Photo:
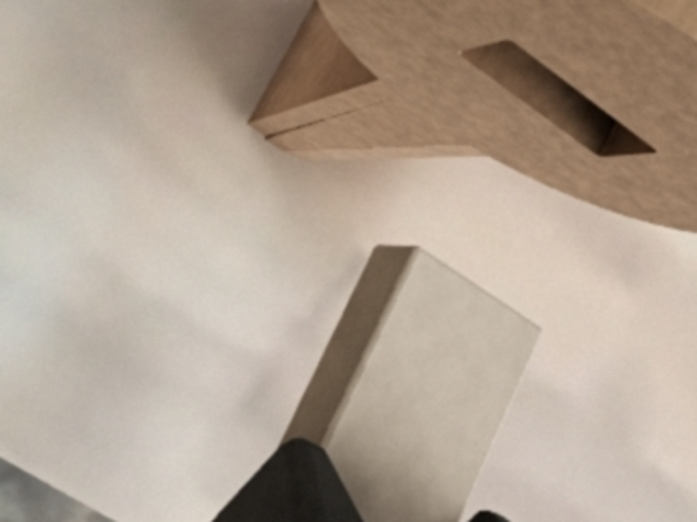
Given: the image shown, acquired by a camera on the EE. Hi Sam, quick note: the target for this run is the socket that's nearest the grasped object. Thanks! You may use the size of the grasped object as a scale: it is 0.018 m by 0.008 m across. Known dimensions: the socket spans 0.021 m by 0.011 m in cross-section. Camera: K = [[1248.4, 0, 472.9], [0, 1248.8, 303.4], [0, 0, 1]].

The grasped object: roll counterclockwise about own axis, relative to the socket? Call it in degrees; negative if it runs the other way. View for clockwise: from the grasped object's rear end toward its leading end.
-5.7

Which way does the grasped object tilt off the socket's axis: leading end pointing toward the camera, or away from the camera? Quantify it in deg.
away, 2.8°

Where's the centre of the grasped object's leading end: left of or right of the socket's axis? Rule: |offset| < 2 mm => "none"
none

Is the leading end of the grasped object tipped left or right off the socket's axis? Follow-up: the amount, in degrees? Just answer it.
left, 1.7°
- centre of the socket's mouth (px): (557, 102)
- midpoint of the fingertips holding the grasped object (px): (361, 519)
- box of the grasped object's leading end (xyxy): [374, 242, 546, 329]
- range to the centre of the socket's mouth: 13.2 cm
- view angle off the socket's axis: 69.6°
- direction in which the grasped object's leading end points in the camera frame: [0.40, -0.89, 0.23]
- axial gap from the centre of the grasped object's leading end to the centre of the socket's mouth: 0.0220 m
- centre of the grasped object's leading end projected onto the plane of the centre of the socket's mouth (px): (553, 101)
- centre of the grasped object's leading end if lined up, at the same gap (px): (465, 287)
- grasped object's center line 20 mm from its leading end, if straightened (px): (372, 465)
